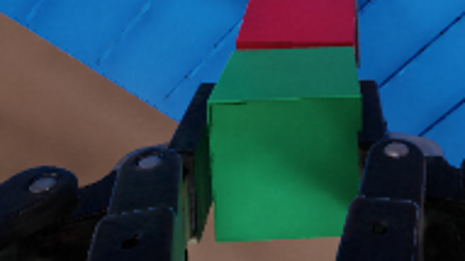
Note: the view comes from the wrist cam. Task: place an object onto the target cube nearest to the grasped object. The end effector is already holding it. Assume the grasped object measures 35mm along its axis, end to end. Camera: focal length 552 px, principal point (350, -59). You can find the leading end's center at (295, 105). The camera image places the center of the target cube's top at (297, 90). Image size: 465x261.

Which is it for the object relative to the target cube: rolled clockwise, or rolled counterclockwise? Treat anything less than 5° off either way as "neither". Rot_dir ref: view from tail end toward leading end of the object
neither
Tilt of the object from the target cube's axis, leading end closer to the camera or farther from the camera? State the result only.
farther
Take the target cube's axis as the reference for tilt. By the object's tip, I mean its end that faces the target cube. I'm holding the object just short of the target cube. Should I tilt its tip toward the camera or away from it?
Toward the camera.
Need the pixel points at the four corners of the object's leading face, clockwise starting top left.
(232, 49), (353, 45), (356, 158), (238, 163)
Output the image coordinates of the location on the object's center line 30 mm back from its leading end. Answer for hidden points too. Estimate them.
(288, 159)
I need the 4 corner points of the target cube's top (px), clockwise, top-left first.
(234, 41), (355, 41), (354, 134), (244, 134)
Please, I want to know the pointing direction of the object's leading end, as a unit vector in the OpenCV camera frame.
[-0.04, -0.14, 0.99]
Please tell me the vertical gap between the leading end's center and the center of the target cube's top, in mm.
7 mm
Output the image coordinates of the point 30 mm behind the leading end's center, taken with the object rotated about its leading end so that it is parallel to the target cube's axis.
(284, 189)
